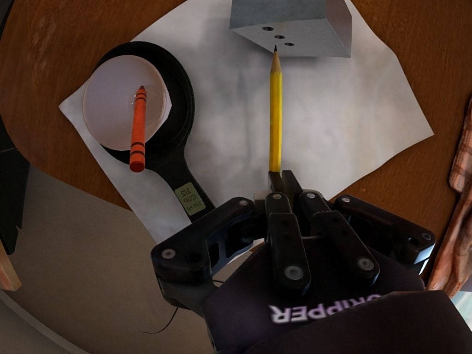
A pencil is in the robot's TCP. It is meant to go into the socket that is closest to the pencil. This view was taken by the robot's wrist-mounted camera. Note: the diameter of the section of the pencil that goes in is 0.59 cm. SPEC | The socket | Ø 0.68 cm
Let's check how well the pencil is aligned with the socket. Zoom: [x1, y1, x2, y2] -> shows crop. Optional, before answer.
[240, 0, 340, 100]
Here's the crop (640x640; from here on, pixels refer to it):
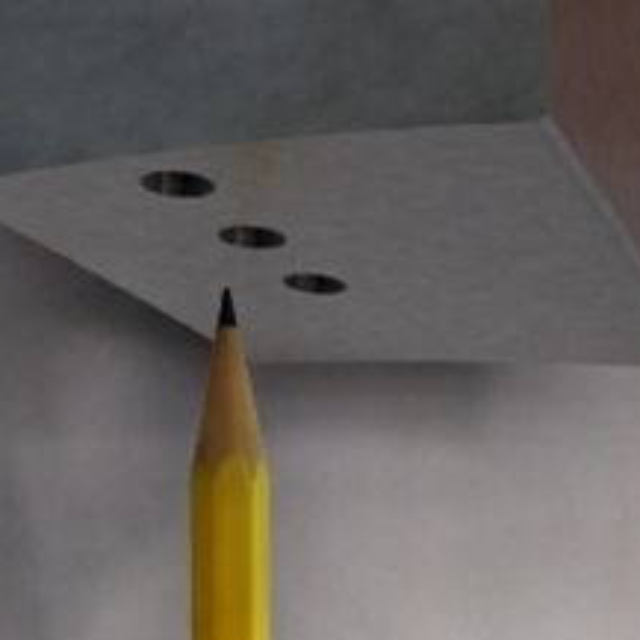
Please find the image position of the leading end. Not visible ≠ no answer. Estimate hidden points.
(226, 286)
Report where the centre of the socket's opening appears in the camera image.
(252, 237)
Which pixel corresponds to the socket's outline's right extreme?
(287, 241)
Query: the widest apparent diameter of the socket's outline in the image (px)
70 px
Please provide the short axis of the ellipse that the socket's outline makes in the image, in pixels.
23 px
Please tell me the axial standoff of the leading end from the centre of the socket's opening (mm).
4.6 mm
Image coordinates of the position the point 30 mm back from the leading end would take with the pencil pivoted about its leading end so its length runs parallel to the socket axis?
(201, 575)
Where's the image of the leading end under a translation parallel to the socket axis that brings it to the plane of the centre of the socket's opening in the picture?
(229, 244)
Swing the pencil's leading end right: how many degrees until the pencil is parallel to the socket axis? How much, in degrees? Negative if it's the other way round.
5.4
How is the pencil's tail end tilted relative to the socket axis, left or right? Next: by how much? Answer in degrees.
right, 5.4 degrees
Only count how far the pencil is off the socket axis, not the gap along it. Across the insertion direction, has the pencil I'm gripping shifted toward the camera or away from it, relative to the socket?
It has shifted away from the camera.
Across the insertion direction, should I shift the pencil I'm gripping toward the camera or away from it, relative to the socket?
I should shift it toward the camera.
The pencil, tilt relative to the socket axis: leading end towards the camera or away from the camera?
towards
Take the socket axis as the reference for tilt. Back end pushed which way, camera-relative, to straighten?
Toward the camera.
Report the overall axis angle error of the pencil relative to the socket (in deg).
8.9 degrees
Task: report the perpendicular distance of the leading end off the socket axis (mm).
3.6 mm
